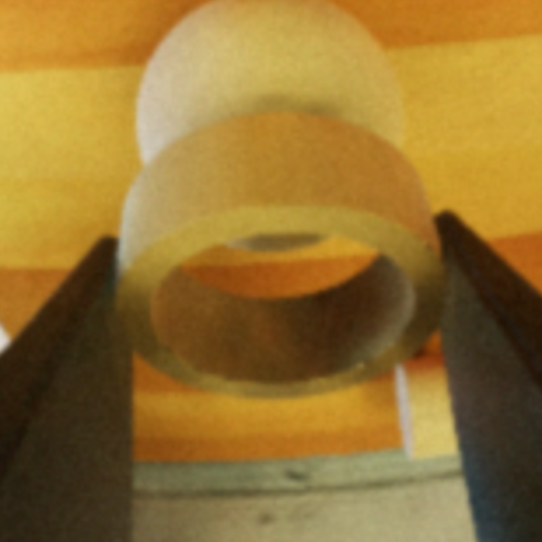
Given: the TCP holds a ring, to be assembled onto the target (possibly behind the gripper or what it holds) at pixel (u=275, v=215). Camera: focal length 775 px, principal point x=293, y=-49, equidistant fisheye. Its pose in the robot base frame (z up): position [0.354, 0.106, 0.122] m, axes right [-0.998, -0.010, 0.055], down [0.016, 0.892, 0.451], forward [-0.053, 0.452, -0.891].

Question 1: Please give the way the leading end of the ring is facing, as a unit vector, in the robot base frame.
[0.01, -0.01, -1.00]
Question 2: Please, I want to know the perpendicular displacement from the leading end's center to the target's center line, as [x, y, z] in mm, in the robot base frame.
[0.2, -2.1, 0.0]
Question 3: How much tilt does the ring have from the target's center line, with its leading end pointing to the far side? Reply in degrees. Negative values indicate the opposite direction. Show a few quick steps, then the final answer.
If it were straight, the ring would be seen about 47° from end-on
It's seen about 48° from end-on
Its back end leans 48 - 47 = 1° to the far side, so its leading end points to the near side
Final answer: -1
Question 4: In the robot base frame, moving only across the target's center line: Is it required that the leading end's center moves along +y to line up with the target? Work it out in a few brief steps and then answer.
Move right ≈ -0.1 mm, along [-1.00, -0.03, 0.00]
Move to the far side ≈ -2.1 mm, along [-0.03, 1.00, 0.00]
y: -0.1 × -0.03 + -2.1 × 1.0 = -2.1 mm
Final answer: no
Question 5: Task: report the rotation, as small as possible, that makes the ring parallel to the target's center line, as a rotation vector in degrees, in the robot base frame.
[1, 1, 0]
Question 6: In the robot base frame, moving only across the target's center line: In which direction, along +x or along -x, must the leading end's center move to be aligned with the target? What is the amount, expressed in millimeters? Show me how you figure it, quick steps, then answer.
Move right ≈ -0.1 mm, along [-1.00, -0.03, 0.00]
Move to the far side ≈ -2.1 mm, along [-0.03, 1.00, 0.00]
x: -0.1 × -1.0 + -2.1 × -0.03 = 0.2 mm
Final answer: 0.2 mm +x
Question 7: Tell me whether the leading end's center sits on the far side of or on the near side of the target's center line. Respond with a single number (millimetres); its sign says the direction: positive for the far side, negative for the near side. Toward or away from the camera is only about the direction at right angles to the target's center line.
2.1
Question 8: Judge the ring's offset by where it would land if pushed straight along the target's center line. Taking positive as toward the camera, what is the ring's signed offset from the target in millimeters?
-2.1 mm
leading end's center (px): x=276, y=227
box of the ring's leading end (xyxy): [125, 111, 426, 314]
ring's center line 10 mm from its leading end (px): x=280, y=284
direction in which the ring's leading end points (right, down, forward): [-0.07, -0.46, 0.89]
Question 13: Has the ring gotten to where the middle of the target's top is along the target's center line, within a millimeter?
yes
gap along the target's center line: 0.3 mm
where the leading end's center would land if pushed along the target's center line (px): x=276, y=225
